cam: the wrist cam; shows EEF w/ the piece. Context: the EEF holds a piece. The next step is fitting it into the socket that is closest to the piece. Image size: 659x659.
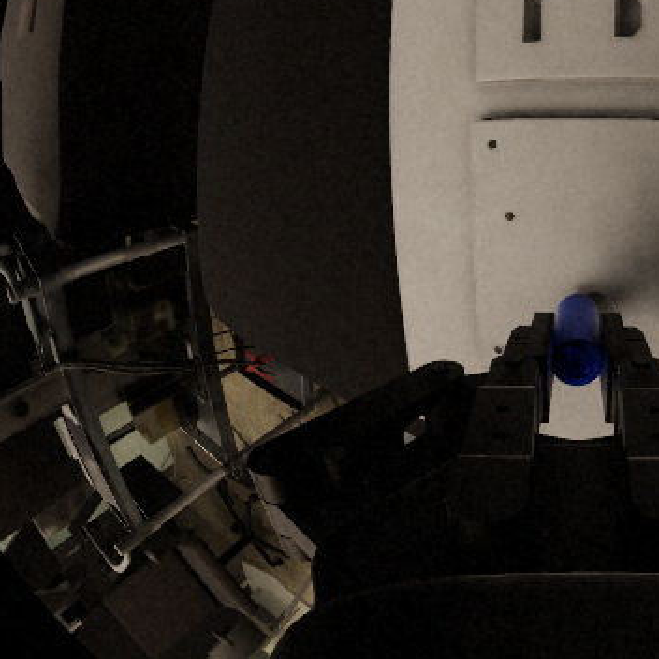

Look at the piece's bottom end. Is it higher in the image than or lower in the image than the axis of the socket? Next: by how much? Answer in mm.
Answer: Higher, 0.5 mm
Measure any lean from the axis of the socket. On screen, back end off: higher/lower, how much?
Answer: Higher, 2.1°
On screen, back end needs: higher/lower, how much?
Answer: Lower, 2.1°
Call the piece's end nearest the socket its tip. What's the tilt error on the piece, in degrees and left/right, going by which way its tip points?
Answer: 15.1° left
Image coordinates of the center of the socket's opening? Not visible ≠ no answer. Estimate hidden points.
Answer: (596,312)
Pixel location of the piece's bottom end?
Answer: (577,312)
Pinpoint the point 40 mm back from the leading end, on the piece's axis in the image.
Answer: (576,352)
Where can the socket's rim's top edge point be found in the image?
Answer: (596,292)
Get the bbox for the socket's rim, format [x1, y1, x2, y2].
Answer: [576, 292, 617, 332]
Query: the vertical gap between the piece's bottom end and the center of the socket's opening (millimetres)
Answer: 2.9 mm
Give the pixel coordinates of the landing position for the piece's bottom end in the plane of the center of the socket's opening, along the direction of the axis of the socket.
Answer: (579,310)
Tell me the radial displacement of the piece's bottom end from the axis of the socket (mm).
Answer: 7.2 mm
